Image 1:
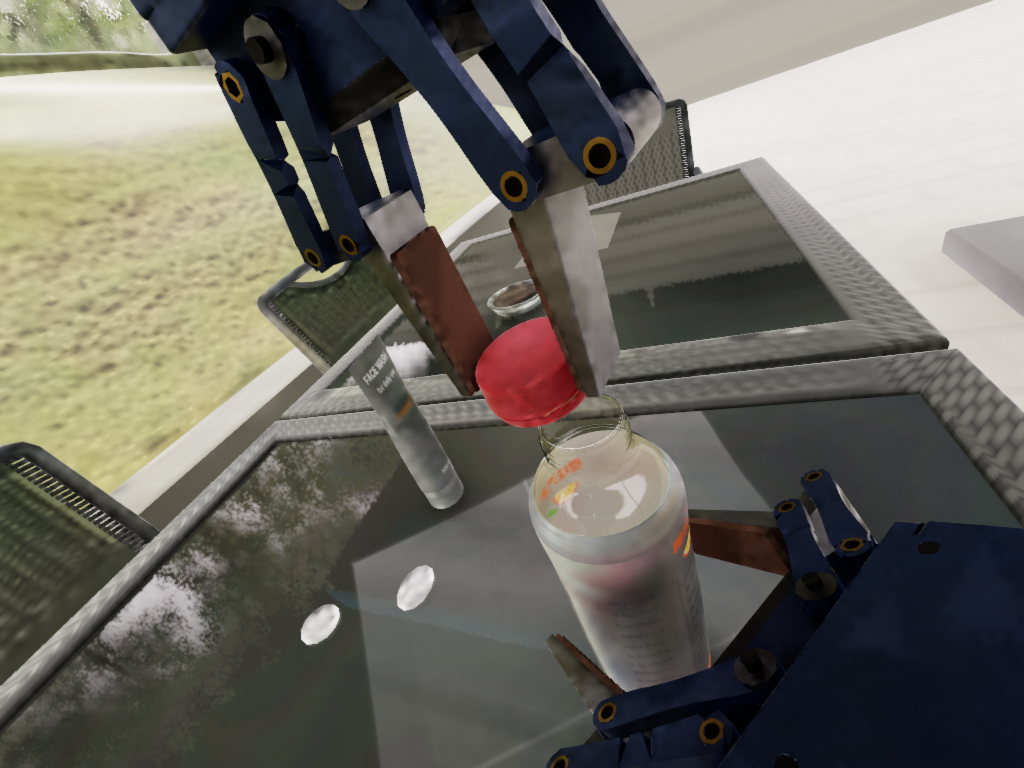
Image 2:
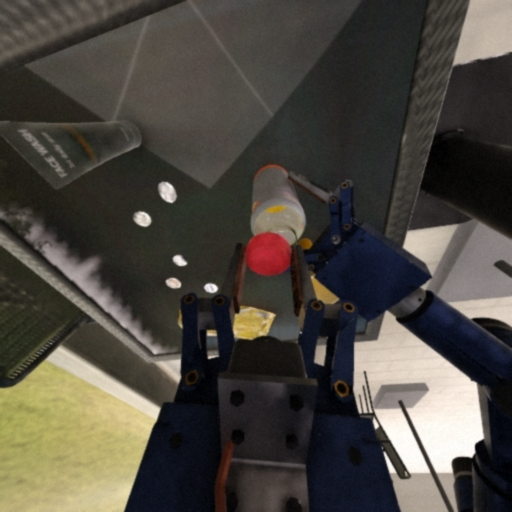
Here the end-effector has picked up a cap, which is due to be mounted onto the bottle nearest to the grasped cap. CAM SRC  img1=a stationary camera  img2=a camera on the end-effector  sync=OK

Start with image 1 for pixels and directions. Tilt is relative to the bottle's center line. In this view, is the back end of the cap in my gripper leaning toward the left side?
Yes
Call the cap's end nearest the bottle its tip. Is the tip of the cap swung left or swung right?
It's swung right.
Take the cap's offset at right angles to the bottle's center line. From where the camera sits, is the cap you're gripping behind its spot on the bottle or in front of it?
Behind
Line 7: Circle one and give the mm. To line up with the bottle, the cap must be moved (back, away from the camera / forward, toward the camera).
Forward, toward the camera, 9.9 mm
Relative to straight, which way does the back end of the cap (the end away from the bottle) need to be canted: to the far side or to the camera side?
Far side
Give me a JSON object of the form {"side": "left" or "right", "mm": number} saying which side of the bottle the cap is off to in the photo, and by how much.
{"side": "left", "mm": 8.0}
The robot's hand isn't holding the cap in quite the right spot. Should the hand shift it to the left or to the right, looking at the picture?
It should shift it to the right.
